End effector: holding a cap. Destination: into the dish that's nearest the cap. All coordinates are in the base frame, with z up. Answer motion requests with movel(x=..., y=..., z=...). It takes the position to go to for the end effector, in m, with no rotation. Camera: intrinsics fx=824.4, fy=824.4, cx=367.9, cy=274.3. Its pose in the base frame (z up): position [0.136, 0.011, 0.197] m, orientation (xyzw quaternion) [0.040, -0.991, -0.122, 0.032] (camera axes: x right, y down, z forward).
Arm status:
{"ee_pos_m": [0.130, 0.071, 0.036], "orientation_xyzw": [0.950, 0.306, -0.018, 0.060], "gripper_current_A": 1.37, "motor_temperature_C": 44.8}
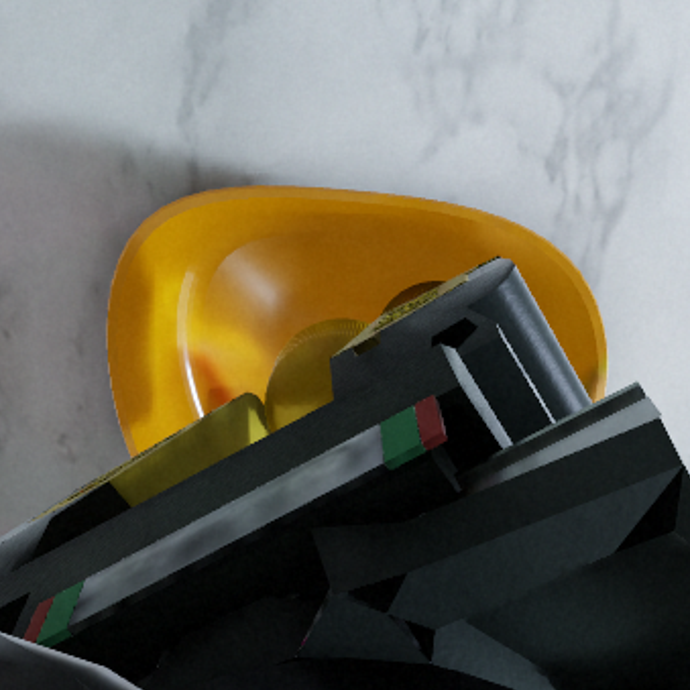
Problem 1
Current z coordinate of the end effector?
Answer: 0.036 m

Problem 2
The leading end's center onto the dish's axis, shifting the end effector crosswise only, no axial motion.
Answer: movel(x=0.128, y=0.078, z=0.036)
